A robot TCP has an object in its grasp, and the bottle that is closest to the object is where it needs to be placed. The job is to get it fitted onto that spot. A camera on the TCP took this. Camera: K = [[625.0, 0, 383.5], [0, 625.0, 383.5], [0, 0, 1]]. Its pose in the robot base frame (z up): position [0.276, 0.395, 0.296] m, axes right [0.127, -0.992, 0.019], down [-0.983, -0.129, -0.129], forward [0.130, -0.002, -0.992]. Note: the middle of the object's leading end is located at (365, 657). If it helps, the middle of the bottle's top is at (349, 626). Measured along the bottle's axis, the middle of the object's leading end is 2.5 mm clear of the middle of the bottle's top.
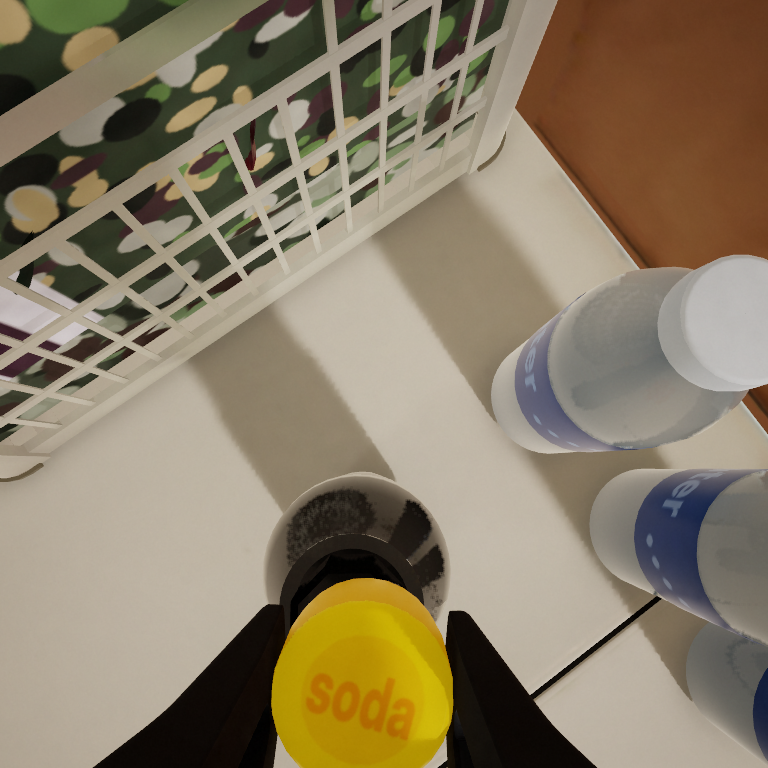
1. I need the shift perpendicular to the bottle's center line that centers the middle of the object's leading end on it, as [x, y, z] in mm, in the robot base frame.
[4.3, 3.6, 0.0]
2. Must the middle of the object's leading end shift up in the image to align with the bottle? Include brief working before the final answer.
Leading end at (365, 657), bottle at (349, 626)
Gap along the axis ≈ 2.5 mm
Pushed straight on, it lands at (365, 653)
Its miss has a component of 26.8 px down in the image
Scale that way ≈ 5.72 px/mm
Offset = 26.8 / 5.72 = 4.7 mm
Final answer: yes
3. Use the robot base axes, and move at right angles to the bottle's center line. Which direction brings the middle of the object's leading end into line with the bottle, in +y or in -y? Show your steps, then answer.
Move right ≈ -3.0 mm, along [0.13, -0.99, 0.00]
Move down in the image ≈ -4.7 mm, along [-0.99, -0.13, 0.00]
y: -3.0 × -0.99 + -4.7 × -0.13 = 3.6 mm
Final answer: +y
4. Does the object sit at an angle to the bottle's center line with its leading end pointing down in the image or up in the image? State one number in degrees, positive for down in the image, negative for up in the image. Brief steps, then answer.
Leading end at (365, 657)
10 mm back along its center line: (363, 677)
If it were straight, that would be at (364, 676)
The difference has a component of 1.0 px down in the image
At about 6.48 px/mm, that's 1.0 / 6.48 = 0.2 mm
Its rear end leans asin(0.2 / 10) = 1° that way, so its leading end points up in the image
Final answer: -1
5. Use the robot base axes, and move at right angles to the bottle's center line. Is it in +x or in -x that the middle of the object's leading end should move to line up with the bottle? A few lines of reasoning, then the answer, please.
Move right ≈ -3.0 mm, along [0.13, -0.99, 0.00]
Move down in the image ≈ -4.7 mm, along [-0.99, -0.13, 0.00]
x: -3.0 × 0.13 + -4.7 × -0.99 = 4.3 mm
Final answer: +x
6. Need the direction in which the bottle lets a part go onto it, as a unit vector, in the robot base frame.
[0.00, 0.00, -1.00]
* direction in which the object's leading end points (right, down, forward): [-0.01, 0.11, 0.99]
